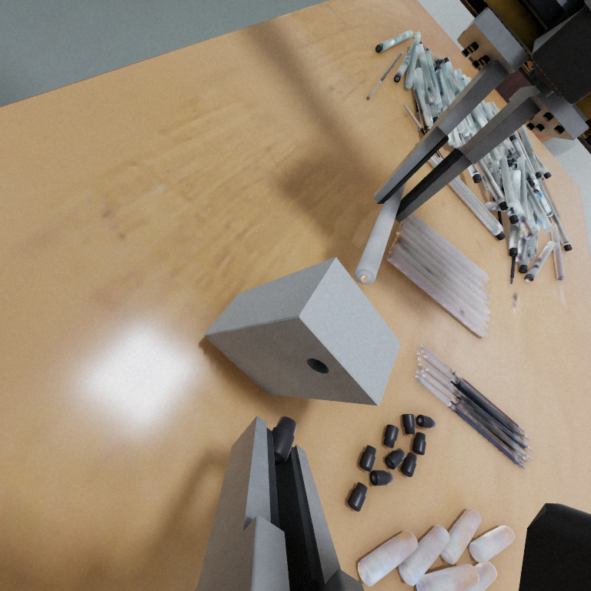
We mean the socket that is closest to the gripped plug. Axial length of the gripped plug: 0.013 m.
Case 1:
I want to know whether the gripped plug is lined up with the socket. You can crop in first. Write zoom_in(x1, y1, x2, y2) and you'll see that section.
zoom_in(210, 310, 350, 450)
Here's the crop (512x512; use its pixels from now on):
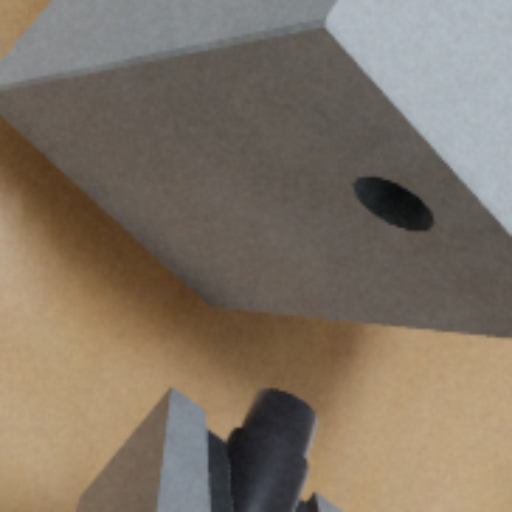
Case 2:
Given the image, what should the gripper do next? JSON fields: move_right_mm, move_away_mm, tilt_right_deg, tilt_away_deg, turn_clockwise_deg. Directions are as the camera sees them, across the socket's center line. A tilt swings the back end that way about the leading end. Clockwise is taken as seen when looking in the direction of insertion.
{"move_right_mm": 0.1, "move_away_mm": -1.8, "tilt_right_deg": -5, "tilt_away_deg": 12, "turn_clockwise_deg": 0}
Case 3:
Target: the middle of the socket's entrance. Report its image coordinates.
[393, 204]
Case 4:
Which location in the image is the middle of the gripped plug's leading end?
[286, 409]
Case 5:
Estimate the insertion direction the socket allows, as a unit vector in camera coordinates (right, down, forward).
[0.46, -0.68, 0.56]
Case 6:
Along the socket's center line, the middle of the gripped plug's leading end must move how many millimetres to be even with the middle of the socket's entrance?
23.0 mm
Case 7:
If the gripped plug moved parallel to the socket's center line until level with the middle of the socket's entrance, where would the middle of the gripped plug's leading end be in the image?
[389, 210]
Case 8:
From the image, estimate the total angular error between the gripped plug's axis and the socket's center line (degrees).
13
